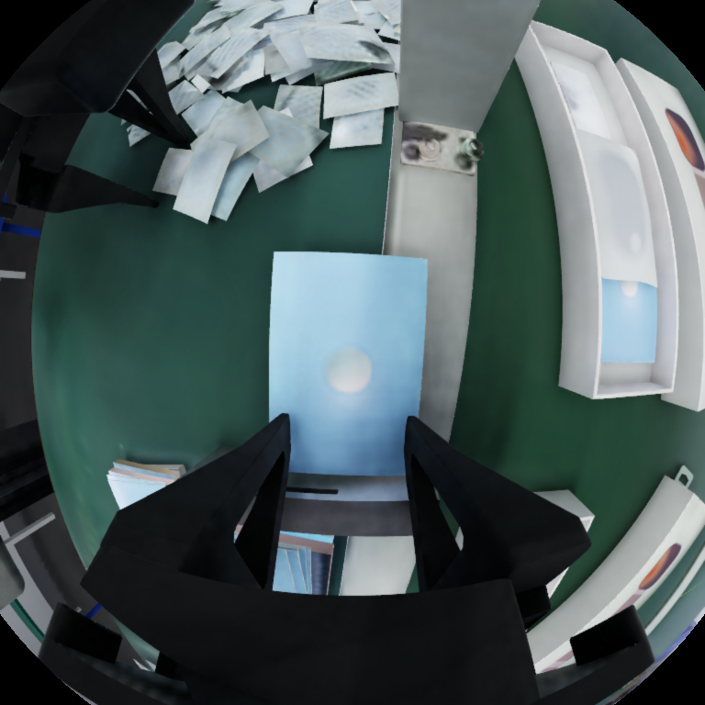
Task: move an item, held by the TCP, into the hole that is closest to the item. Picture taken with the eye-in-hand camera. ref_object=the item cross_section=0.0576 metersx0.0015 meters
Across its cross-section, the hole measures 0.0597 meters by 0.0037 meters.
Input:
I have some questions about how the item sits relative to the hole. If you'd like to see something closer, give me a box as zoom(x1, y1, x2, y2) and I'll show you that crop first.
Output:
zoom(110, 190, 530, 610)
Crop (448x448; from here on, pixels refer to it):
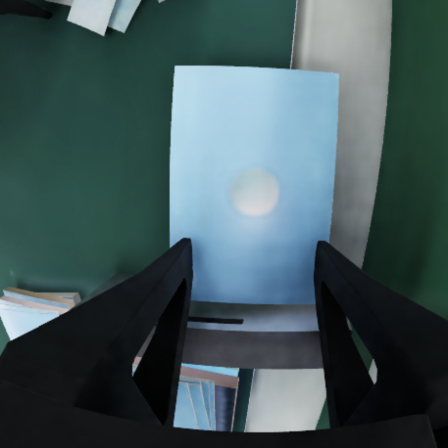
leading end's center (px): [247, 303]
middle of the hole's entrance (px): [166, 316]
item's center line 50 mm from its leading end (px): [252, 171]
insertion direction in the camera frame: [0.04, 0.99, 0.09]
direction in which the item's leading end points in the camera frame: [-0.05, 0.99, 0.10]
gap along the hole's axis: 3.9 mm
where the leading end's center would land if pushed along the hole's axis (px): [247, 311]
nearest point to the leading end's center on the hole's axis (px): [164, 308]

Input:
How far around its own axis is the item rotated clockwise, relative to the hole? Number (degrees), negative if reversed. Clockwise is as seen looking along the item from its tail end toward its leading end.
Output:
-7

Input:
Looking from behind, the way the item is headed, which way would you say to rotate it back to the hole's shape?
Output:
Clockwise.

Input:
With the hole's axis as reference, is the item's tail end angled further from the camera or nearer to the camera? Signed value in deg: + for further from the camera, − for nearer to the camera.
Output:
-1
